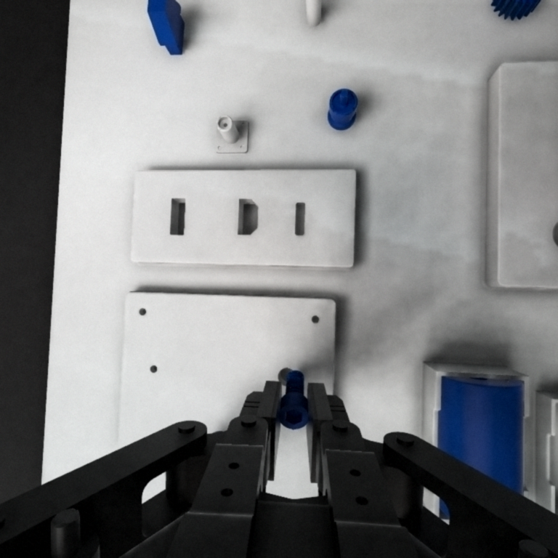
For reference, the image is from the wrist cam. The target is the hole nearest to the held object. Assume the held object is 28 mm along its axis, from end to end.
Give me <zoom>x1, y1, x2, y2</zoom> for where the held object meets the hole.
<zoom>250, 350, 350, 450</zoom>
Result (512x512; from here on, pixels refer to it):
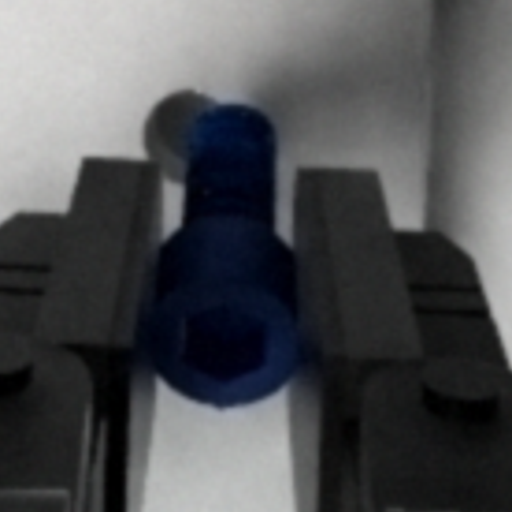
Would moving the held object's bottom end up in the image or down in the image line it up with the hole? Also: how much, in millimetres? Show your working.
Leading end at (232, 137), hole at (189, 138)
Gap along the axis ≈ 5.5 mm
Pushed straight in, it lands at (236, 124)
Its miss has a component of 14.7 px up in the image
Scale that way ≈ 10.47 px/mm
Offset = 14.7 / 10.47 = 1.4 mm
Answer: 1.4 mm down
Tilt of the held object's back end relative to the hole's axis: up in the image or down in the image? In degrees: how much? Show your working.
Leading end at (232, 137)
20 mm back along its center line: (226, 277)
If it were straight, that would be at (216, 193)
The difference has a component of 88.8 px down in the image
At about 12.22 px/mm, that's 88.8 / 12.22 = 7.3 mm
Its back end leans asin(7.3 / 20) = 21° that way, so its leading end points up in the image
Answer: 21° down
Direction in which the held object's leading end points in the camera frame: [0.07, -0.32, 0.94]
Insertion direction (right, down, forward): [0.11, 0.04, 0.99]
